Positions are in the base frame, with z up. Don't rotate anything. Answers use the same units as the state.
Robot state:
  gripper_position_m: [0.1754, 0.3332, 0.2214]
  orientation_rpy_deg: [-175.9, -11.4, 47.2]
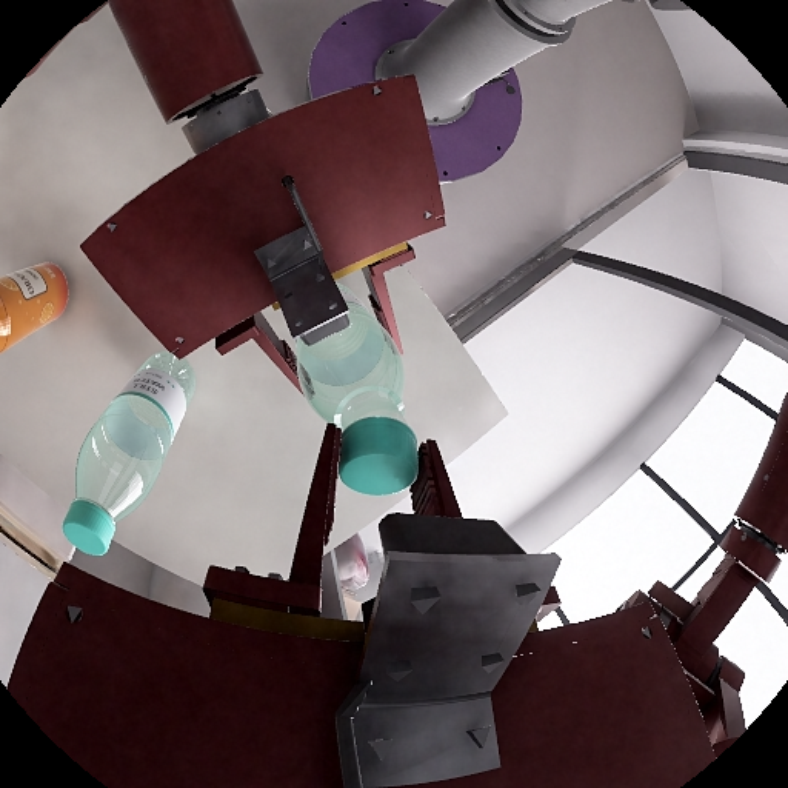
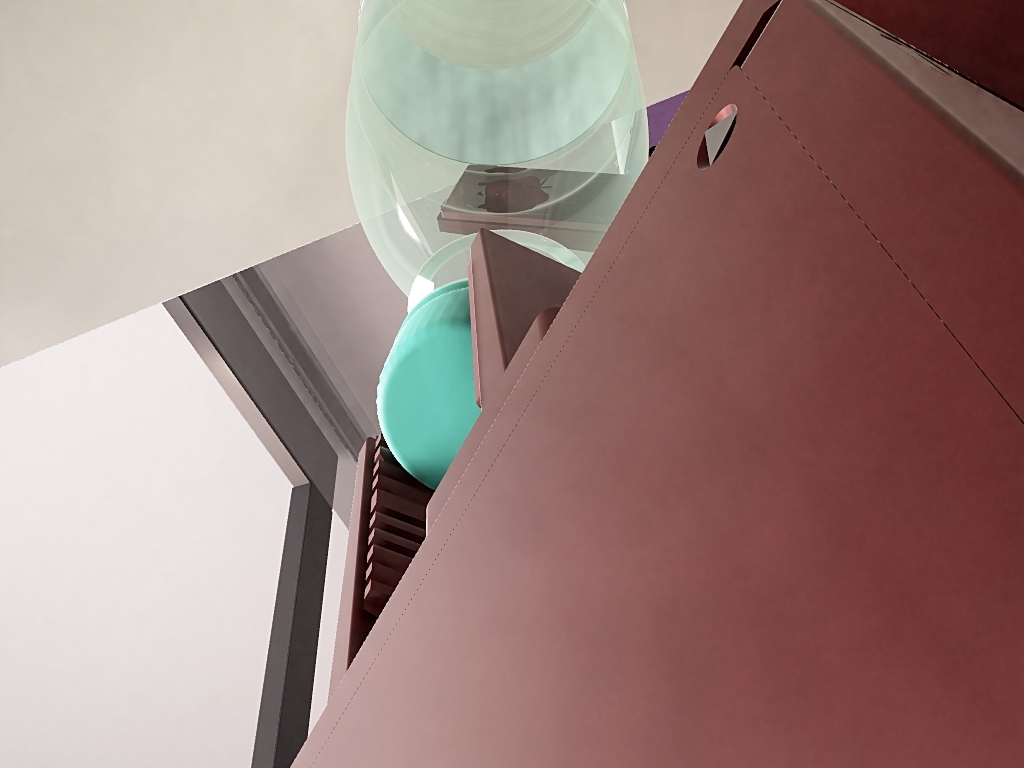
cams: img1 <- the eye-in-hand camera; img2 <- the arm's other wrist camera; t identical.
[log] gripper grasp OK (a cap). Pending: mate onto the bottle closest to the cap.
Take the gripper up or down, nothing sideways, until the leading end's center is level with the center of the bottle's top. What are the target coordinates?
[0.1754, 0.3332, 0.2054]
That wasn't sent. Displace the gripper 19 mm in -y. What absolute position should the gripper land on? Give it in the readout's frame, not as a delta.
[0.1754, 0.3142, 0.2214]
